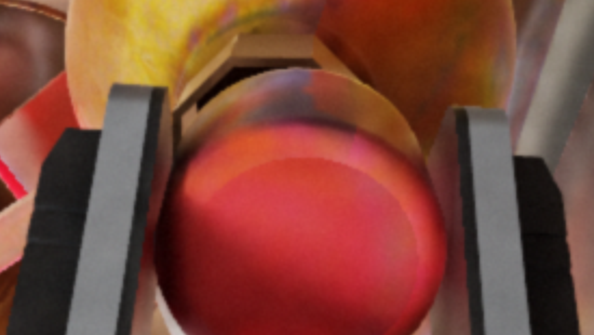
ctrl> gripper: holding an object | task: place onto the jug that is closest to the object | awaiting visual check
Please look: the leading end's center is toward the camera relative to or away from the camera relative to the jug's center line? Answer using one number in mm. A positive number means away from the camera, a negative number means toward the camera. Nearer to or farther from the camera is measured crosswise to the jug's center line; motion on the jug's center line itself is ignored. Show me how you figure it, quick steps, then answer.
Leading end at (298, 186), jug at (271, 153)
Gap along the axis ≈ 4.1 mm
Pushed straight on, it lands at (299, 176)
Its miss has a component of 19.7 px away from the camera
Scale that way ≈ 6.63 px/mm
Offset = 19.7 / 6.63 = 3.0 mm
Answer: 3.0
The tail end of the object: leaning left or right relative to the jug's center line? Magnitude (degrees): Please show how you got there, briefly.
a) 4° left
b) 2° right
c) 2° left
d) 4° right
Leading end at (298, 186)
20 mm back along its center line: (303, 257)
If it were straight, that would be at (292, 245)
The difference has a component of 11.9 px right
At about 8.31 px/mm, that's 11.9 / 8.31 = 1.4 mm
Its tail end leans asin(1.4 / 20) = 4° that way, so its leading end points left
Answer: d
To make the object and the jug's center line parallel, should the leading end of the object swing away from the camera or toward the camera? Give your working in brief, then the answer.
Leading end at (298, 186)
20 mm back along its center line: (303, 257)
If it were straight, that would be at (292, 245)
The difference has a component of 10.9 px away from the camera
At about 7.76 px/mm, that's 10.9 / 7.76 = 1.4 mm
Its tail end leans asin(1.4 / 20) = 4° that way, so its leading end points toward the camera
Answer: Away
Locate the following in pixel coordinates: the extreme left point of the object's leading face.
(170, 173)
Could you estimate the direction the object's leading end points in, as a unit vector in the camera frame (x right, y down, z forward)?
[-0.06, -0.29, 0.96]
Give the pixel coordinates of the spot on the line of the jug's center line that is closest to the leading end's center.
(269, 162)
